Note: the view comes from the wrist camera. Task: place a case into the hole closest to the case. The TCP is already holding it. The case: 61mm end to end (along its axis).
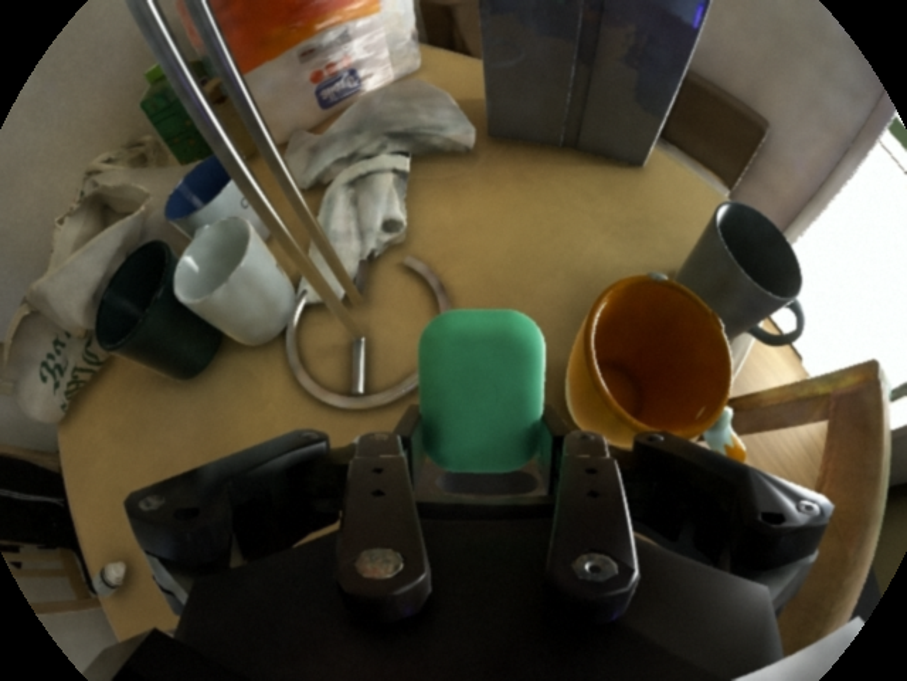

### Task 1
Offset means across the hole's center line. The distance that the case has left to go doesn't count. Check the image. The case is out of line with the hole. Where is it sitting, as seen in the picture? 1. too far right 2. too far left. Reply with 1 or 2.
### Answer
2
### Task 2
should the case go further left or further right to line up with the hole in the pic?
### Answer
further right
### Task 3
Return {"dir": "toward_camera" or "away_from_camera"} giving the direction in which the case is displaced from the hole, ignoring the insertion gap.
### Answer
{"dir": "toward_camera"}
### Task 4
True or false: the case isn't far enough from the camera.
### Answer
True
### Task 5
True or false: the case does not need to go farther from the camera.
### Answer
False
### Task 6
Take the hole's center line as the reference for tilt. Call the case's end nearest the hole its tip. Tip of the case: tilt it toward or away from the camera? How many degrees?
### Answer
Toward, 2.5°
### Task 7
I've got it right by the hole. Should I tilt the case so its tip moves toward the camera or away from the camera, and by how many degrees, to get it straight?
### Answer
Tip toward the camera, 2.5°
